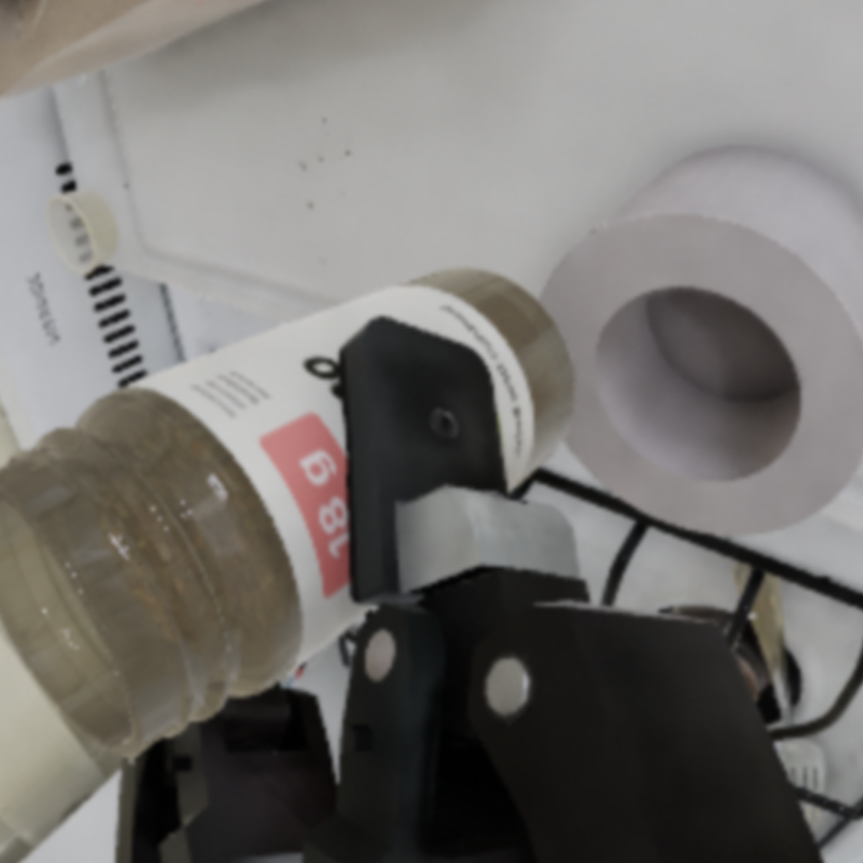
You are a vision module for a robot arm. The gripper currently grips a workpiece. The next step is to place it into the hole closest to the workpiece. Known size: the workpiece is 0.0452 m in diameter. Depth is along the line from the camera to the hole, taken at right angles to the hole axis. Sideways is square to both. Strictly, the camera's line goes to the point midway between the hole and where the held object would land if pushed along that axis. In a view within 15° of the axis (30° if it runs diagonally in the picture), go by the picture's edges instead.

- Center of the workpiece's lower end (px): (481, 372)
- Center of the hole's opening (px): (694, 390)
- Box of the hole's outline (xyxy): [594, 287, 800, 481]
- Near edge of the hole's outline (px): (761, 318)
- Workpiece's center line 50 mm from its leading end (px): (319, 465)
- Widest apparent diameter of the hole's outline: 218 px
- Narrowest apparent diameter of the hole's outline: 180 px
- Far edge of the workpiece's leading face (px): (433, 439)
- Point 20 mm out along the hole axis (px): (665, 439)
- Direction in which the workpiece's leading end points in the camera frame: [0.61, -0.36, 0.70]
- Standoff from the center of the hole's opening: 26 mm
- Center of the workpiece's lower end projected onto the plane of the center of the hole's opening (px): (538, 318)
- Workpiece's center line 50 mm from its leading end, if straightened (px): (327, 517)
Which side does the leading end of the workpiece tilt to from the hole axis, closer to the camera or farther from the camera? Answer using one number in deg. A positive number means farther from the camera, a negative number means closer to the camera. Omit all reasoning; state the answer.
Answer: +9.9
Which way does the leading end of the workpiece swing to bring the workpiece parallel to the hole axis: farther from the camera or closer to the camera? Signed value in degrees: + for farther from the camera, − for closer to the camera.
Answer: -9.9
